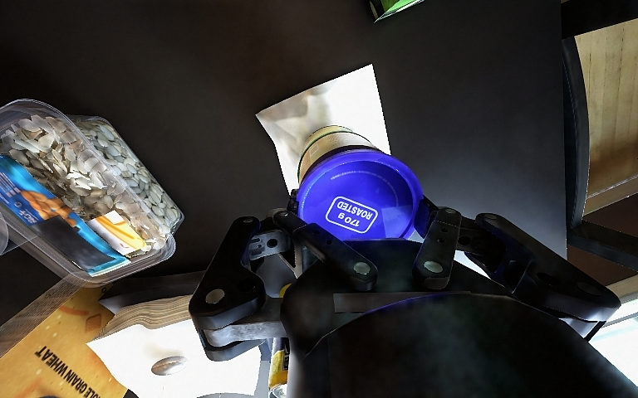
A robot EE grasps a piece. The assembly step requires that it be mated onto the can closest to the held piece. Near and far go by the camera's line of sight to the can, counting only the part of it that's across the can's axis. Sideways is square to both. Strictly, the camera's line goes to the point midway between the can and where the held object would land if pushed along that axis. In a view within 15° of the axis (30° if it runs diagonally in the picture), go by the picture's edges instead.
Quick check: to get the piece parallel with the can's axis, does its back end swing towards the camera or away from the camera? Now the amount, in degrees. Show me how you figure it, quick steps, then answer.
If it were straight, the piece would be seen about 32° from end-on
It's seen about 32° from end-on
Its back end leans 32 - 32 = 0°
Final answer: 0°

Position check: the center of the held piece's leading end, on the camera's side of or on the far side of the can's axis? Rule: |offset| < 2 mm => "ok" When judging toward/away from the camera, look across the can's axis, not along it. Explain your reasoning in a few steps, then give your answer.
Leading end at (356, 210), can at (351, 198)
Gap along the axis ≈ 17.2 mm
Pushed straight on, it lands at (351, 199)
Its miss has a component of 1.4 px away from the camera
Scale that way ≈ 1.13 px/mm
Offset = 1.4 / 1.13 = 1.2 mm
Final answer: ok
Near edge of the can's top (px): (329, 150)
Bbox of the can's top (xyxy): [298, 144, 403, 241]
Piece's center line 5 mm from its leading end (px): (357, 213)
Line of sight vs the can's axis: 28°
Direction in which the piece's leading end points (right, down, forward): [-0.02, -0.45, 0.89]
